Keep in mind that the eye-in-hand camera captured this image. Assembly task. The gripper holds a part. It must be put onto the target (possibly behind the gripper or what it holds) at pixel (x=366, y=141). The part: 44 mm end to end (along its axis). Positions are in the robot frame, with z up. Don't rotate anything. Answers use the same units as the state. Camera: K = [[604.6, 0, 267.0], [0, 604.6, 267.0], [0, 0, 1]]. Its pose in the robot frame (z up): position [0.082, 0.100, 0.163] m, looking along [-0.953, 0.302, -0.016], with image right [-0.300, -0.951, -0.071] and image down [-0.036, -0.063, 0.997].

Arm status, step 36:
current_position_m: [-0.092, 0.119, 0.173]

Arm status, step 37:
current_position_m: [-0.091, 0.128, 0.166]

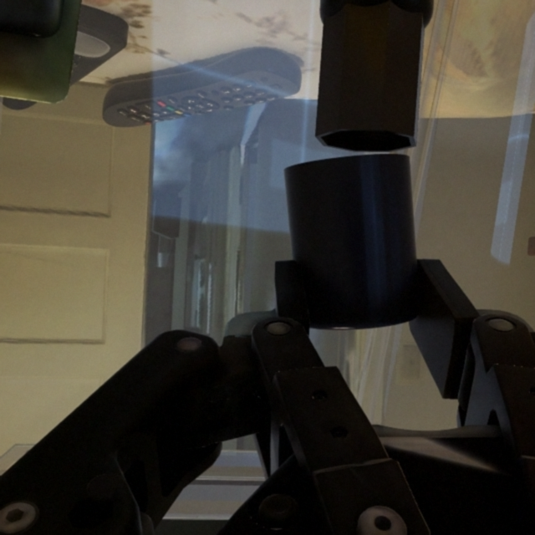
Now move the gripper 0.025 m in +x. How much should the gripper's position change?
[0.025, 0.000, 0.000]
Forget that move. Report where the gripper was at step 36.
[-0.092, 0.119, 0.173]
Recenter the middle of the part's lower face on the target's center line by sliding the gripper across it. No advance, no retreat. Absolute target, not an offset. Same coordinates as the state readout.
[-0.095, 0.123, 0.166]
